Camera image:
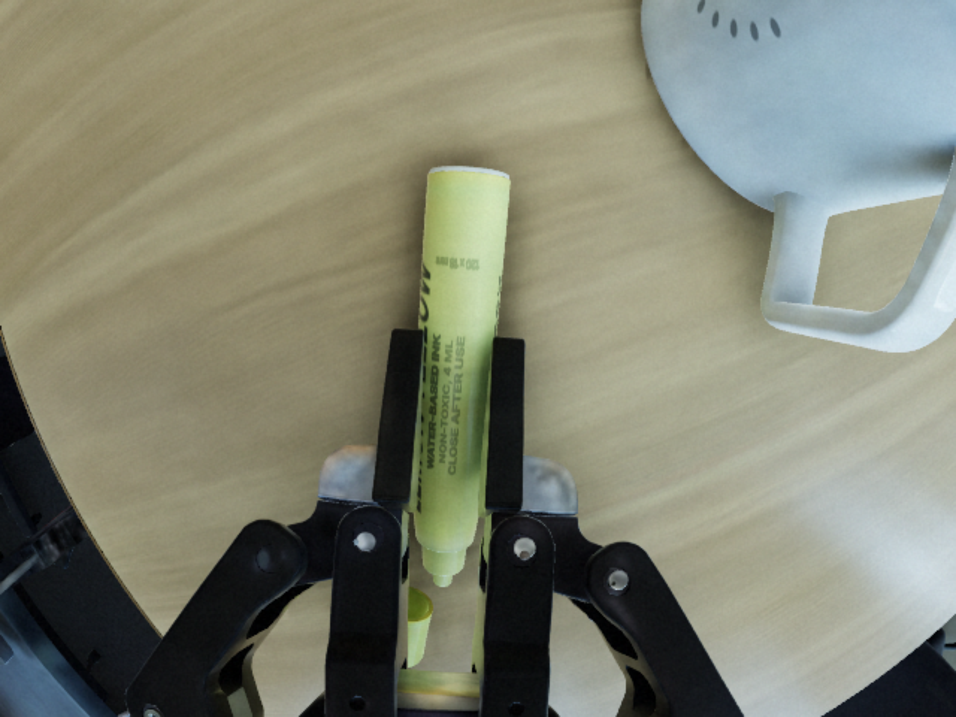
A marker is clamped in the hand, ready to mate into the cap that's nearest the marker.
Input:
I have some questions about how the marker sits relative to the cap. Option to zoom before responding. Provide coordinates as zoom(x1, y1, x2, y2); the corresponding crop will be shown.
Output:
zoom(350, 510, 530, 690)
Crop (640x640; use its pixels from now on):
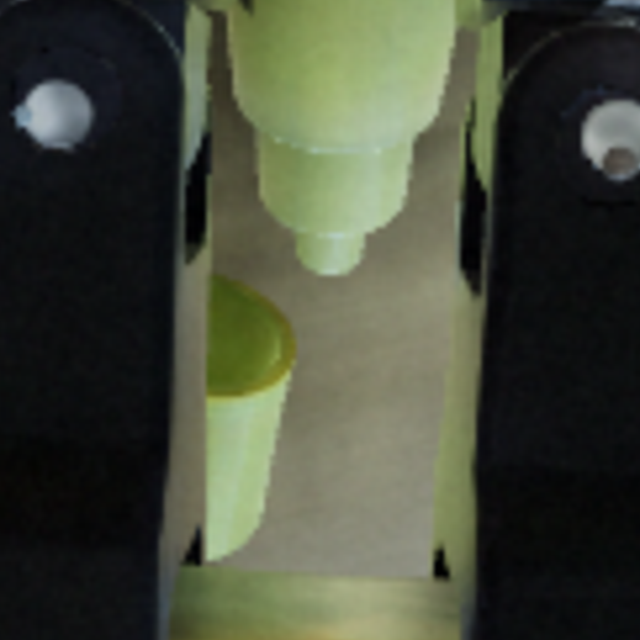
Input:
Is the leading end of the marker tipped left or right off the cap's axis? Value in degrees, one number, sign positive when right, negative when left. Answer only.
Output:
+11
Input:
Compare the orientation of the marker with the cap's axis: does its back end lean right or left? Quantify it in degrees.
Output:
11° left
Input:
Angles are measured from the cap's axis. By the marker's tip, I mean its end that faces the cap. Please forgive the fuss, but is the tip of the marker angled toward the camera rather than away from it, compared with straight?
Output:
No
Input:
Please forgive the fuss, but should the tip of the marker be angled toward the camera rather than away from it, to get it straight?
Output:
Yes
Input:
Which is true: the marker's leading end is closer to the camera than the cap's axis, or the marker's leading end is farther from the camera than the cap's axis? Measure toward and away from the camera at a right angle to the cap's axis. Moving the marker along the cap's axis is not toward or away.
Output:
Farther
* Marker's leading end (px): (327, 271)
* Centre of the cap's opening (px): (206, 331)
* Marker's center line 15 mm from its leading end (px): (335, 134)
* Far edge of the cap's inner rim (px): (221, 285)
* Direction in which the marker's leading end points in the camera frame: [-0.08, 0.97, 0.25]
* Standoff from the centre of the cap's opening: 8.4 mm
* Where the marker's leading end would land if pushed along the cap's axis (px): (306, 339)
